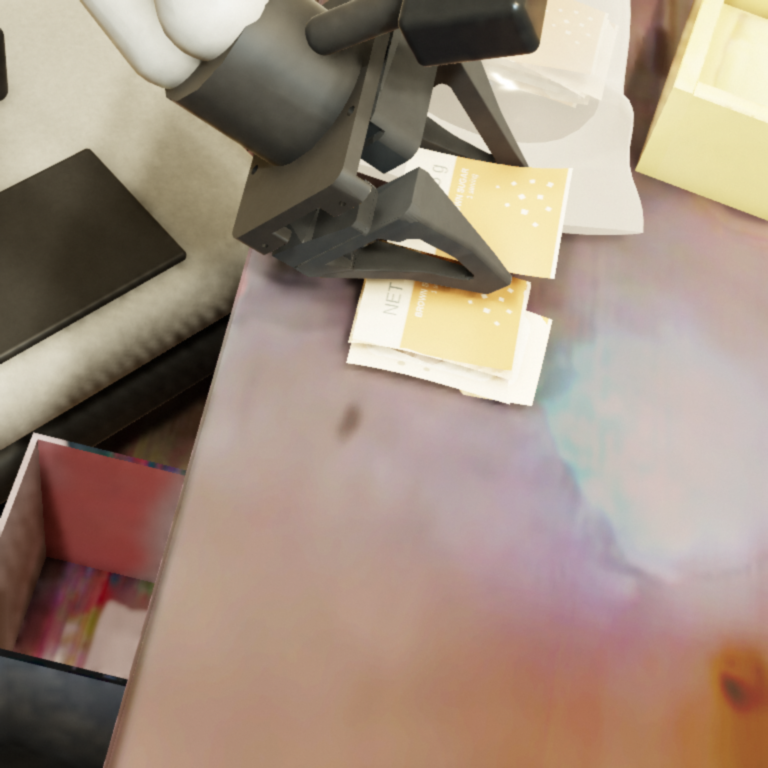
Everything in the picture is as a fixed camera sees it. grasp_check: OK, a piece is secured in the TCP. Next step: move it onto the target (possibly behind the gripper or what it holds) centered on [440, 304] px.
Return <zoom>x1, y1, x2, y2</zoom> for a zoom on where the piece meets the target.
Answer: <zoom>370, 120, 700, 450</zoom>
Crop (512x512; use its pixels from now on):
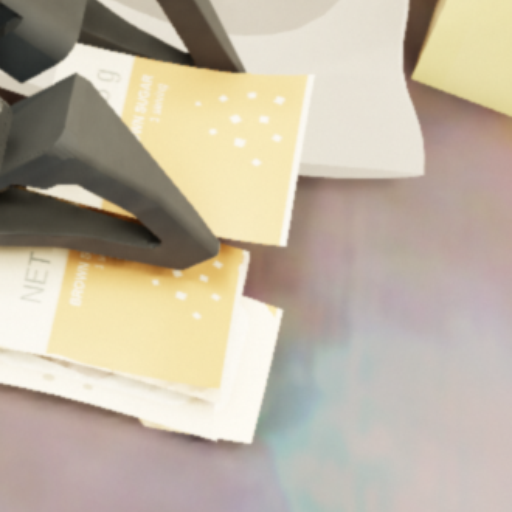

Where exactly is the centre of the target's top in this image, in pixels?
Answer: (109, 286)

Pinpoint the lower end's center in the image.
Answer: (168, 155)

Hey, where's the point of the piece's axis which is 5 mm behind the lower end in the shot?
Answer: (171, 144)

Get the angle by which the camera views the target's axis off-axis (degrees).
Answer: 37

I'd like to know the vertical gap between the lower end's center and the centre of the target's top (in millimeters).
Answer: 21.9

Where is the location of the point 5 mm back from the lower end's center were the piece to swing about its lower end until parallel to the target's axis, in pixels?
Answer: (172, 143)

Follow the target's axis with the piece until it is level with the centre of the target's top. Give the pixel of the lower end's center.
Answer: (150, 208)

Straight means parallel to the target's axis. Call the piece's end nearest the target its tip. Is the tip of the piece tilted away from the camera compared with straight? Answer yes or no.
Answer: yes

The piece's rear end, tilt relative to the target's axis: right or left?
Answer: Left

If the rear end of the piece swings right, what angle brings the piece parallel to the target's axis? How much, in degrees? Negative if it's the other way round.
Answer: +3

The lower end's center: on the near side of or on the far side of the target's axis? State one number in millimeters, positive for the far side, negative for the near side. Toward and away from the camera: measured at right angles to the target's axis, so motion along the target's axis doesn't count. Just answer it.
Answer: +28.4
